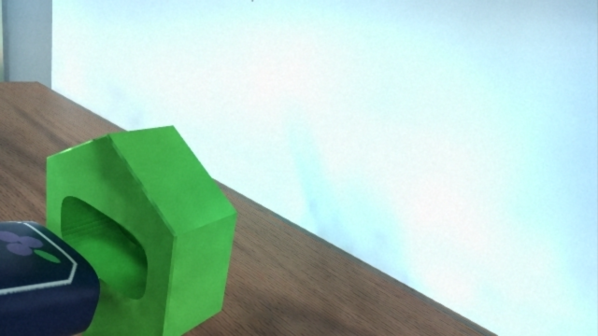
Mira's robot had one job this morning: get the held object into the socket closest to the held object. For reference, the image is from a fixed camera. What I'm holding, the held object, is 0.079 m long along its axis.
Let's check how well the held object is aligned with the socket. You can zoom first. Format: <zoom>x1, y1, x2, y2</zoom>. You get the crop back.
<zoom>0, 136, 200, 336</zoom>
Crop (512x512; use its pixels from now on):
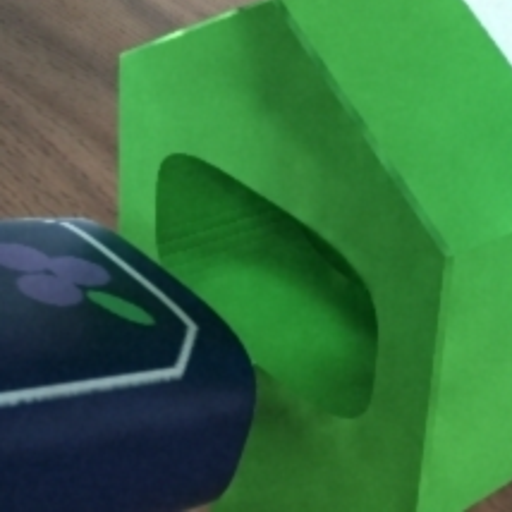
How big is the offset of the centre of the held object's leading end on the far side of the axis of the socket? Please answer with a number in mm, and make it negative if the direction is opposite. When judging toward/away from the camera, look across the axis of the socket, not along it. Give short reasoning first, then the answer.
Leading end at (139, 352), socket at (257, 280)
Gap along the axis ≈ 11.8 mm
Pushed straight in, it lands at (239, 316)
Its miss has a component of 28.7 px further from the camera
Scale that way ≈ 4.55 px/mm
Offset = 28.7 / 4.55 = 6.3 mm
Answer: 6.3
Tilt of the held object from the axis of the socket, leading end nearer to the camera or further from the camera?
further
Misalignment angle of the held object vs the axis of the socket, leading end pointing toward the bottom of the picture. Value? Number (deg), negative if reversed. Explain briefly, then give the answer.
Leading end at (139, 352)
10 mm back along its center line: (45, 365)
If it were straight, that would be at (42, 388)
The difference has a component of 21.2 px toward the top of the picture
At about 9.79 px/mm, that's 21.2 / 9.79 = 2.2 mm
Its back end leans asin(2.2 / 10) = 13° that way, so its leading end points toward the bottom of the picture
Answer: 13
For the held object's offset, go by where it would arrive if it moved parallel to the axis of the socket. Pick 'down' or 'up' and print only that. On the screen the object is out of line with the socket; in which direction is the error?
down
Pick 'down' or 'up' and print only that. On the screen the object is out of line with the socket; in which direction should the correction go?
up
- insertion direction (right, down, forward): [0.56, -0.18, 0.81]
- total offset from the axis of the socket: 7.0 mm
